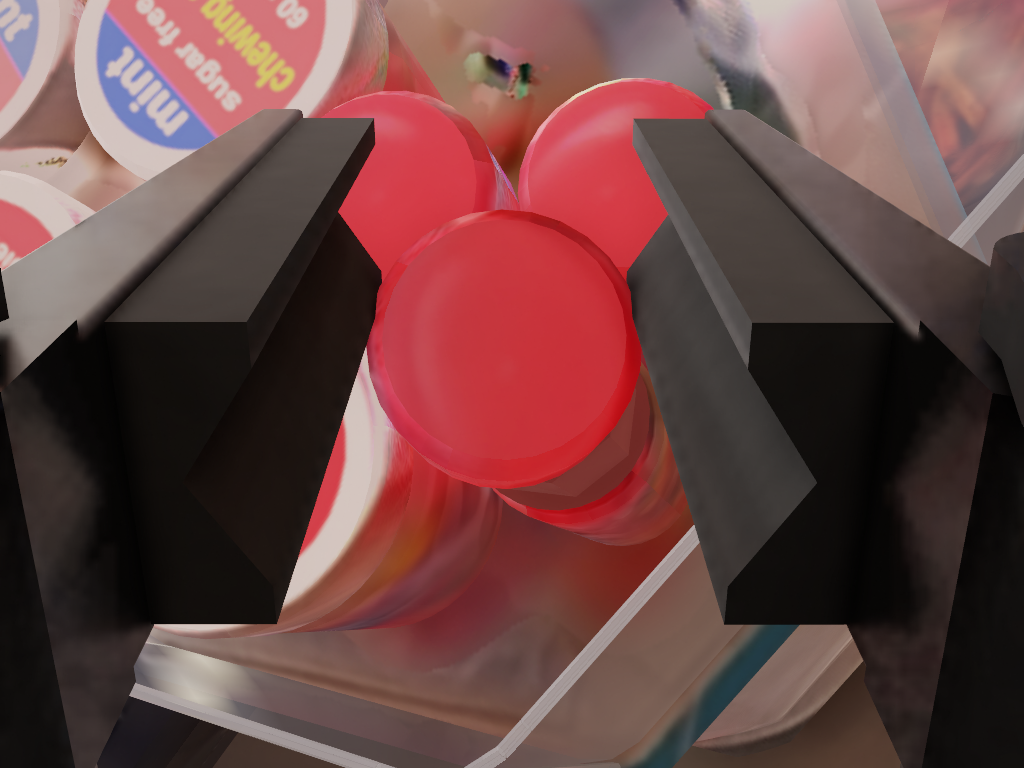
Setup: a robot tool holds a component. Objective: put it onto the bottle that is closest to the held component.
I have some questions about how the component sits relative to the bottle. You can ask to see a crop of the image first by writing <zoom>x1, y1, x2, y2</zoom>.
<zoom>300, 160, 730, 590</zoom>
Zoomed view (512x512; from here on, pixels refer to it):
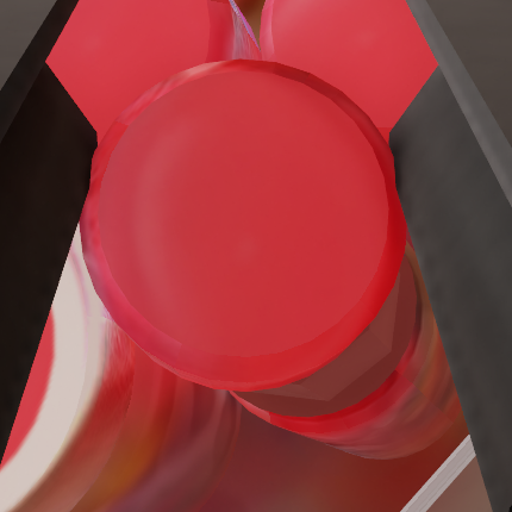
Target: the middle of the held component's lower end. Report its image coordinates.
(243, 247)
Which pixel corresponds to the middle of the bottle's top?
(270, 275)
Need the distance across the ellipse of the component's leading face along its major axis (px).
288 px
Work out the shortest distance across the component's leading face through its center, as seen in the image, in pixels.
282 px
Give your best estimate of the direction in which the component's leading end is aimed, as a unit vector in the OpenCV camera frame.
[-0.01, 0.14, 0.99]
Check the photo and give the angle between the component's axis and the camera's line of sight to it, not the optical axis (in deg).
9.0°
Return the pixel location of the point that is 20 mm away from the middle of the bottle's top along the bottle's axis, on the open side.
(223, 234)
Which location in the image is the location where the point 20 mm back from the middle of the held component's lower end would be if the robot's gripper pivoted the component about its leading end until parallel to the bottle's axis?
(188, 198)
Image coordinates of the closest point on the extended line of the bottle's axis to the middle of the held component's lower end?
(256, 262)
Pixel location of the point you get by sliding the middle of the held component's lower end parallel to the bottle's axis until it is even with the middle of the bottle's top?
(258, 260)
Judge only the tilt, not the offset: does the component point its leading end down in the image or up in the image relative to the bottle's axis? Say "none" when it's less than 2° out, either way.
Up
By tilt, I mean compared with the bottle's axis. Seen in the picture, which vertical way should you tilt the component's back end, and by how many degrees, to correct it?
Up, 3.3°
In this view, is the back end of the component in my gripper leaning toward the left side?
No
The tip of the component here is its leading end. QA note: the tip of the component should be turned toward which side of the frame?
Right
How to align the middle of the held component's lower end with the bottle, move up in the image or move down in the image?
Down
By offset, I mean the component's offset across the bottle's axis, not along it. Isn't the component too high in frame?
Yes
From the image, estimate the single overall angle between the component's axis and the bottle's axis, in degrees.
14.1°
